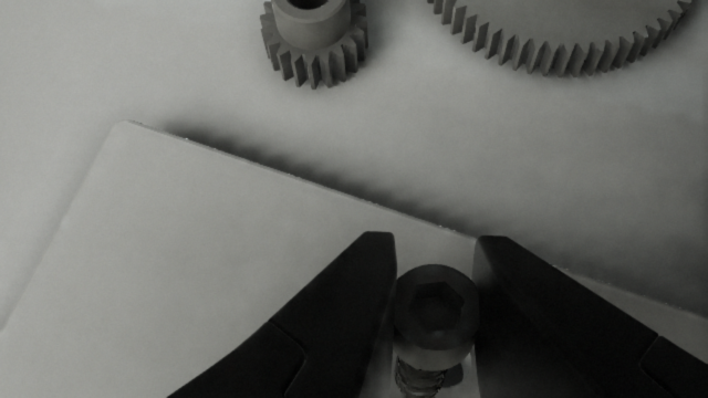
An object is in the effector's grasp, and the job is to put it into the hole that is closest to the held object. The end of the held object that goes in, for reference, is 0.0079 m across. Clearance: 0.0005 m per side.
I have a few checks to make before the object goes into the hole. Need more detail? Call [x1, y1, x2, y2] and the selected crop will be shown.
[310, 198, 510, 398]
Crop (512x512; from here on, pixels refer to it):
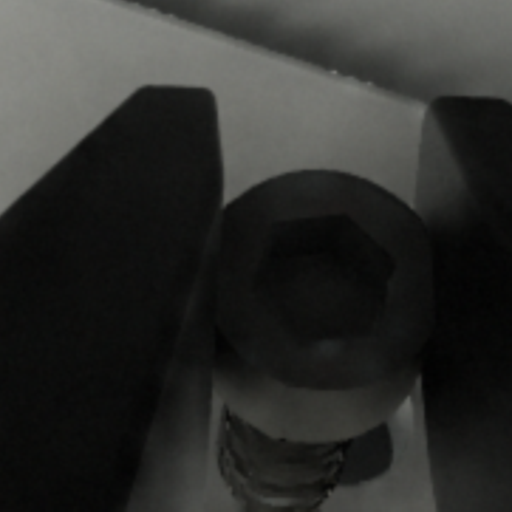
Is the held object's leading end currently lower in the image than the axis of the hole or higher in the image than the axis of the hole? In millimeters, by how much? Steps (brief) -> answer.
Leading end at (278, 456), hole at (343, 414)
Gap along the axis ≈ 8.0 mm
Pushed straight in, it lands at (274, 475)
Its miss has a component of 60.1 px down in the image
Scale that way ≈ 15.24 px/mm
Offset = 60.1 / 15.24 = 3.9 mm
So: lower, 3.9 mm
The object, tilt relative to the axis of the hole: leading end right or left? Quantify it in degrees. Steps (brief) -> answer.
Leading end at (278, 456)
20 mm back along its center line: (308, 336)
If it were straight, that would be at (292, 396)
The difference has a component of 18.3 px right
At about 18.73 px/mm, that's 18.3 / 18.73 = 1.0 mm
Its back end leans asin(1.0 / 20) = 3° that way, so its leading end points left
So: left, 3°
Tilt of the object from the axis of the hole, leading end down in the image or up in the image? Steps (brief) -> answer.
Leading end at (278, 456)
20 mm back along its center line: (308, 336)
If it were straight, that would be at (292, 396)
The difference has a component of 61.2 px up in the image
At about 18.61 px/mm, that's 61.2 / 18.61 = 3.3 mm
Its back end leans asin(3.3 / 20) = 9° that way, so its leading end points down in the image
So: down
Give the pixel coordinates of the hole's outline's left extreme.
(275, 415)
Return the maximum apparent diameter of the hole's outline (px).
138 px
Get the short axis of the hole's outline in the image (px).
131 px
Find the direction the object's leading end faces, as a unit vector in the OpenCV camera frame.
[-0.01, 0.51, 0.86]
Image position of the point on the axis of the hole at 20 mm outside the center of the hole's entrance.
(366, 353)
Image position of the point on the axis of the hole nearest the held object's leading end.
(351, 392)
